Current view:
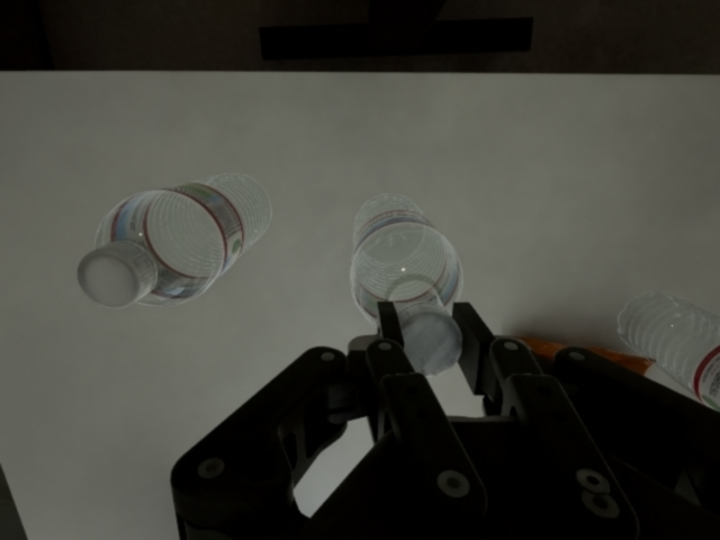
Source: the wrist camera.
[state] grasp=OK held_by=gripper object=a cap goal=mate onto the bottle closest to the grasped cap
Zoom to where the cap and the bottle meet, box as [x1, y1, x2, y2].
[360, 250, 510, 400]
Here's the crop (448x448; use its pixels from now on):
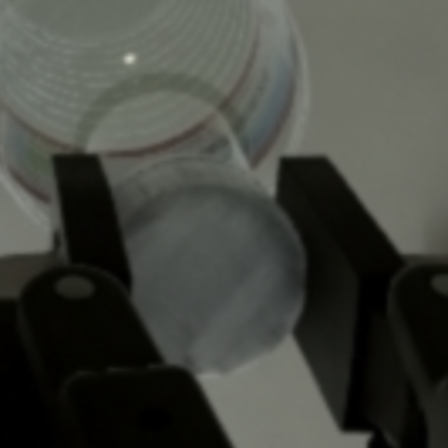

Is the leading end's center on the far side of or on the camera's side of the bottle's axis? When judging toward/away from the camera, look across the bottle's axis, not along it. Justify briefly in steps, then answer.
Leading end at (186, 247), bottle at (161, 160)
Gap along the axis ≈ 24.8 mm
Pushed straight on, it lands at (163, 177)
Its miss has a component of 18.0 px away from the camera
Scale that way ≈ 5.56 px/mm
Offset = 18.0 / 5.56 = 3.2 mm
Final answer: Far side

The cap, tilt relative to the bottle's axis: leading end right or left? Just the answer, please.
Left

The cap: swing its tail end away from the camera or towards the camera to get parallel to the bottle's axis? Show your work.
Leading end at (186, 247)
10 mm back along its center line: (199, 271)
If it were straight, that would be at (197, 282)
The difference has a component of 8.7 px towards the camera
At about 6.5 px/mm, that's 8.7 / 6.5 = 1.3 mm
Its tail end leans asin(1.3 / 10) = 7° that way, so its leading end points away from the camera
Final answer: Away
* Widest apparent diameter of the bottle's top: 183 px
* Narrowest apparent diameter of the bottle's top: 165 px
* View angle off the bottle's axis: 24°
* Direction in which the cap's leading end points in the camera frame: [-0.02, -0.17, 0.99]
